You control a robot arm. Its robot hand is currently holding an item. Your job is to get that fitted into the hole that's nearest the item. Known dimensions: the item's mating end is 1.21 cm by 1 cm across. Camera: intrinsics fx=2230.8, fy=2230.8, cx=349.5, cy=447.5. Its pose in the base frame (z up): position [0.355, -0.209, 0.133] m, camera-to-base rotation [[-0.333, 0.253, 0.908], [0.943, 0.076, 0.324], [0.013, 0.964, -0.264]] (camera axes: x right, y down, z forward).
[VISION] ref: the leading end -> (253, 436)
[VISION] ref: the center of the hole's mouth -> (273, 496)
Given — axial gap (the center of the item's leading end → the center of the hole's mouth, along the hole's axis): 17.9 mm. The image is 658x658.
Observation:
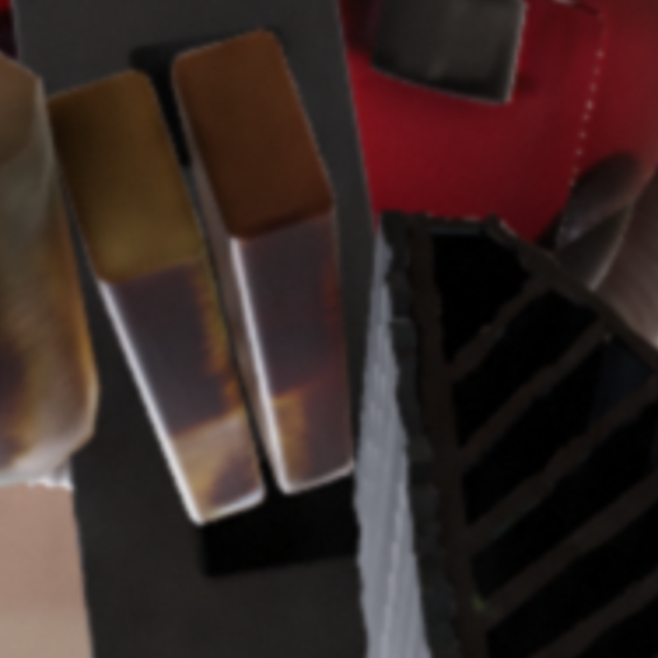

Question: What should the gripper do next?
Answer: Turn the item 10 degrees clockwise, as seen from its back end. Then guide it straight in.
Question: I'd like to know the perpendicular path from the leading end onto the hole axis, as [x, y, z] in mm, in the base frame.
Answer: [-0.1, 0.2, -0.1]
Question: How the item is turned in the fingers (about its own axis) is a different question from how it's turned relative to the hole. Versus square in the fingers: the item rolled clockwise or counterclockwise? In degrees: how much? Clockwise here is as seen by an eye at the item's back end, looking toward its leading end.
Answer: counterclockwise, 18 degrees
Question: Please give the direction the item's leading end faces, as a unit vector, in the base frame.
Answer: [0.94, 0.35, -0.01]
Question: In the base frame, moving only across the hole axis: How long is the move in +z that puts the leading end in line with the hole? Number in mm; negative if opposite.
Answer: -0.1
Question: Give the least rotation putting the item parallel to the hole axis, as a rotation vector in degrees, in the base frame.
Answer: [0, -1, 1]
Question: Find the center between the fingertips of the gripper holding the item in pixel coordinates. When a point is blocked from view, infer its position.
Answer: (146, 369)
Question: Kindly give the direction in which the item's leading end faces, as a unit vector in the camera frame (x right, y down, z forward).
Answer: [0.01, 0.25, 0.97]
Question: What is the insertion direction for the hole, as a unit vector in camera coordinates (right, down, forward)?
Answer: [0.03, 0.26, 0.96]
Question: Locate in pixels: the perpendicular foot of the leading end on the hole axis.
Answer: (256, 434)
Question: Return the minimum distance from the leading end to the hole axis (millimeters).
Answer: 0.3 mm
